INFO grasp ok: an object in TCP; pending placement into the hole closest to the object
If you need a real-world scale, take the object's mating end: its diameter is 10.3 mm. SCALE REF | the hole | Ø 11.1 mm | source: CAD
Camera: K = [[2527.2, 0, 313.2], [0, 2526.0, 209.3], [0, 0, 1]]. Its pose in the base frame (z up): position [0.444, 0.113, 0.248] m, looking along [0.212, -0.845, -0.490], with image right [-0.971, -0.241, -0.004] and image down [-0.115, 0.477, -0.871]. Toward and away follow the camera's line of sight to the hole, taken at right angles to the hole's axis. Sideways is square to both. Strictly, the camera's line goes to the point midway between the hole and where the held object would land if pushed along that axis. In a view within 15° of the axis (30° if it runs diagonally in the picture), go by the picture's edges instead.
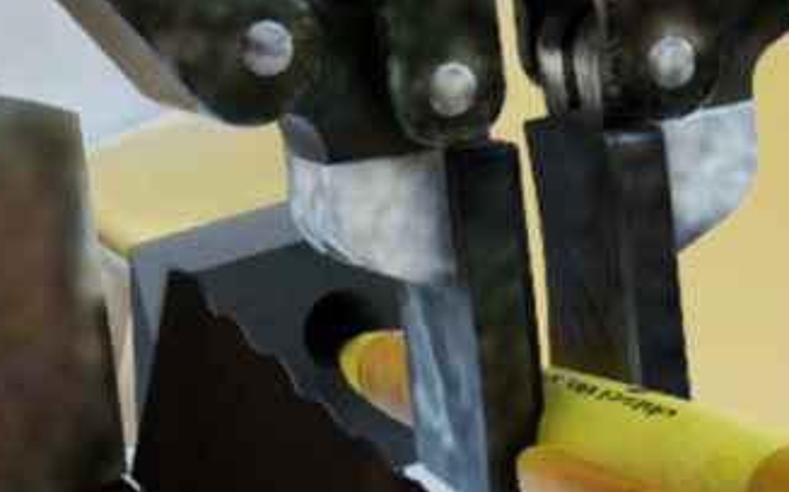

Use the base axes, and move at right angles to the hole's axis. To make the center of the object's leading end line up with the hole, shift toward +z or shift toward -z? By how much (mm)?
+z, 3.2 mm
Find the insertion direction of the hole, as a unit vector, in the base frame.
[0.48, -0.78, -0.41]
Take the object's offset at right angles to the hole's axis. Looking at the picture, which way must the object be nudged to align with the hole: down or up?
Up
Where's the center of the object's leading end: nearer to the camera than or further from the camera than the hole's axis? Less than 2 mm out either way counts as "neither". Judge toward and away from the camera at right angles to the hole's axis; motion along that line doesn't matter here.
Further
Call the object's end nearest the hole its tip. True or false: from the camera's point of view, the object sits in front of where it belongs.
False
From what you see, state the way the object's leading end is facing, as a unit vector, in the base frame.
[0.50, -0.76, -0.43]
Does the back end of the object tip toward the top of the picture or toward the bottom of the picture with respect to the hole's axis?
Up
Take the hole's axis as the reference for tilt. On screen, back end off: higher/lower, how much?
Higher, 2°
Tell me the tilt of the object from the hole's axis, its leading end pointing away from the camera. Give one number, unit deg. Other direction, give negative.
0
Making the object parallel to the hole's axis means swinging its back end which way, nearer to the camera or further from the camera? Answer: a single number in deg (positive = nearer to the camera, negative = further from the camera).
0
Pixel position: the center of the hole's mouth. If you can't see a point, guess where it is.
(345, 332)
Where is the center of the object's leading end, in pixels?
(357, 358)
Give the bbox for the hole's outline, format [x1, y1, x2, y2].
[304, 289, 385, 374]
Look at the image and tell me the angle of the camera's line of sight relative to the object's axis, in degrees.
19°
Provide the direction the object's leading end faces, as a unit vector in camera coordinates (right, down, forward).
[-0.30, -0.05, 0.95]
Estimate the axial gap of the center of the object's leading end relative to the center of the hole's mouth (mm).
0.6 mm
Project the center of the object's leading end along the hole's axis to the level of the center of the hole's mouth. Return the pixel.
(356, 357)
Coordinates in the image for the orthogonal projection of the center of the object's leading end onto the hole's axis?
(346, 332)
